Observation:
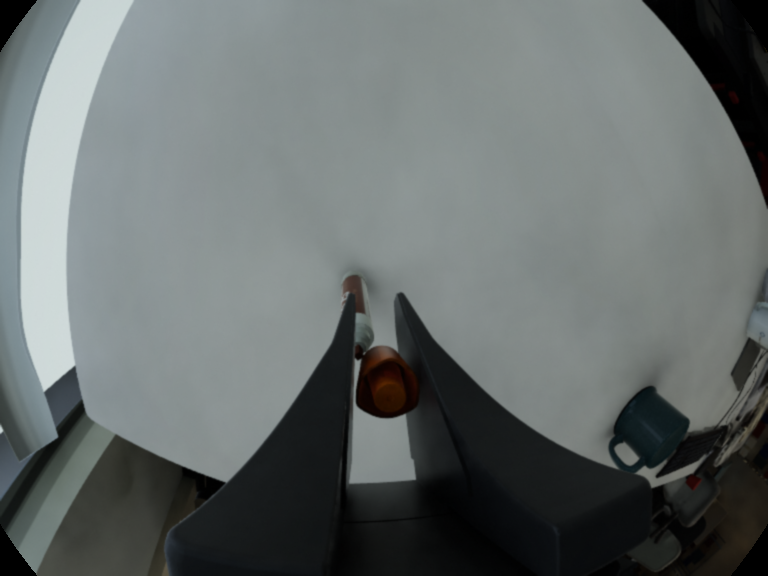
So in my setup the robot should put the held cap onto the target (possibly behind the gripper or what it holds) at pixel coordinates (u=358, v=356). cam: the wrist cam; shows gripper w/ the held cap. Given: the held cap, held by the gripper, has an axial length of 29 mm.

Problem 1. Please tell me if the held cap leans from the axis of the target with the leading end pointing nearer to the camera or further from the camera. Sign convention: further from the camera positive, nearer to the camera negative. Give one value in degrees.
14

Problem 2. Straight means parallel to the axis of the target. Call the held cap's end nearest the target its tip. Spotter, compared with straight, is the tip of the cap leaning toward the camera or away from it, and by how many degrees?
Away from the camera, 14°

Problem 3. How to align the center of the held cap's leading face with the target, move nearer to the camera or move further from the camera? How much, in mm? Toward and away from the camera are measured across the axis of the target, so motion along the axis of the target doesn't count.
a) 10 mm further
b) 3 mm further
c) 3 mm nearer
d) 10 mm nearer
a

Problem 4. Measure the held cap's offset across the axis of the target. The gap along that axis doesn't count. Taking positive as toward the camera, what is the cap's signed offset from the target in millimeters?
+10 mm

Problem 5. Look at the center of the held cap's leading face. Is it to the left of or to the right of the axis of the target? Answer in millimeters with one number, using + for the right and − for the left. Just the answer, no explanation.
9

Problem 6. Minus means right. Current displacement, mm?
-9 mm

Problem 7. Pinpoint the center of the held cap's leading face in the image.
(381, 365)

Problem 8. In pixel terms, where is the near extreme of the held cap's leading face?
(378, 345)

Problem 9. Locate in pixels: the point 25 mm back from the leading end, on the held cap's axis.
(388, 393)

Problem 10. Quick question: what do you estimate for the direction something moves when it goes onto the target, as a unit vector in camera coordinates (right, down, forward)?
[-0.11, -0.31, 0.94]

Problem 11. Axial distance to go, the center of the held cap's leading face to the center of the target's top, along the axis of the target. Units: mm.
24 mm

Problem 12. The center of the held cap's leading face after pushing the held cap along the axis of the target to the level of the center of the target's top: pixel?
(375, 335)

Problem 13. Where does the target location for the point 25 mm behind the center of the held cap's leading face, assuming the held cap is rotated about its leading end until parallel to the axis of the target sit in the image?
(390, 409)
